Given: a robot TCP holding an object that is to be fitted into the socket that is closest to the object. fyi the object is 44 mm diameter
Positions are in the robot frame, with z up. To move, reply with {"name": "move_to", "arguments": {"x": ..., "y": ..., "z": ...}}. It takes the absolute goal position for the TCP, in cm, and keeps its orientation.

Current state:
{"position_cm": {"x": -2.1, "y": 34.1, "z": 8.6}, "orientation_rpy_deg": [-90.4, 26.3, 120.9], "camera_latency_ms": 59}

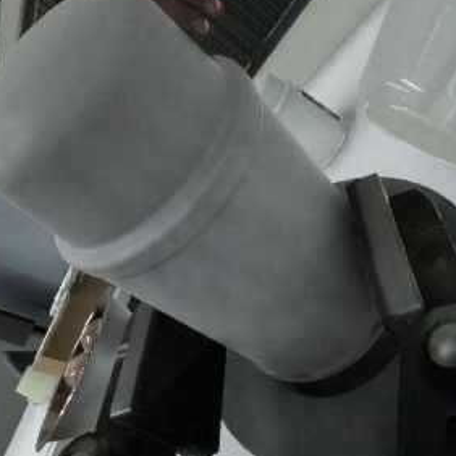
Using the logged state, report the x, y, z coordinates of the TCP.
{"x": -2.1, "y": 34.1, "z": 8.6}
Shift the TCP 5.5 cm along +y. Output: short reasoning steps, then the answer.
Now at {"x": -2.1, "y": 34.1, "z": 8.6}
Move by {"x": 0.0, "y": 5.5, "z": 0.0}
x: -2.1 + 0.0 = -2.1
y: 34.1 + 5.5 = 39.6
z: 8.6 + 0.0 = 8.6
=> {"name": "move_to", "arguments": {"x": -2.1, "y": 39.6, "z": 8.6}}
